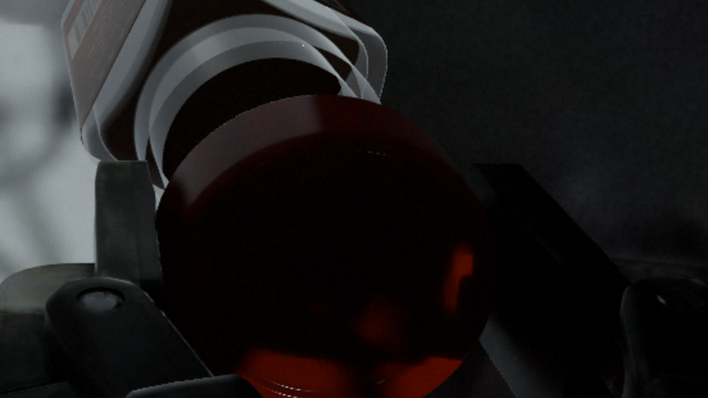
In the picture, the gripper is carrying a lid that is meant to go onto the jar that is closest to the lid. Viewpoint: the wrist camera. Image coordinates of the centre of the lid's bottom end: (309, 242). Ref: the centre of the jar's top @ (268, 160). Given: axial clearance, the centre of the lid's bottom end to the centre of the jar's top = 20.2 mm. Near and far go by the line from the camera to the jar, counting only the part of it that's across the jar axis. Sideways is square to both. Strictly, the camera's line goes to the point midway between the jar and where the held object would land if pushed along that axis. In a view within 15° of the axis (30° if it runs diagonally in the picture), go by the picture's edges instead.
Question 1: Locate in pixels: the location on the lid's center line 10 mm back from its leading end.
(324, 278)
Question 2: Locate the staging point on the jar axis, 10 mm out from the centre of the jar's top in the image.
(282, 186)
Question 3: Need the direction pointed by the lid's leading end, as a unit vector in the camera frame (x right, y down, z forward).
[-0.01, -0.37, 0.93]
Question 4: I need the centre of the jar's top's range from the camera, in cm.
18.8 cm
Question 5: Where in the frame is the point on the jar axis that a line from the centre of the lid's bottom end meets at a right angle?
(299, 216)
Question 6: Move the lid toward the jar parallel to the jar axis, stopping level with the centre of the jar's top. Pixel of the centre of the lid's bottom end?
(277, 184)
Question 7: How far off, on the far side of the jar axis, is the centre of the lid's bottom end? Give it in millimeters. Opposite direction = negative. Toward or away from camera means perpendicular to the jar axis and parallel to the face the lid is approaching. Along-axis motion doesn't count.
4.3
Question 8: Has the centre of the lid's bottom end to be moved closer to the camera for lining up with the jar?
Yes
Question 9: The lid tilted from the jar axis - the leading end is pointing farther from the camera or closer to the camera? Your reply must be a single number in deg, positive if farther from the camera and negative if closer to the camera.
-0.1
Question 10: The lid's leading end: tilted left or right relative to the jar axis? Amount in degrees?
3.2° right
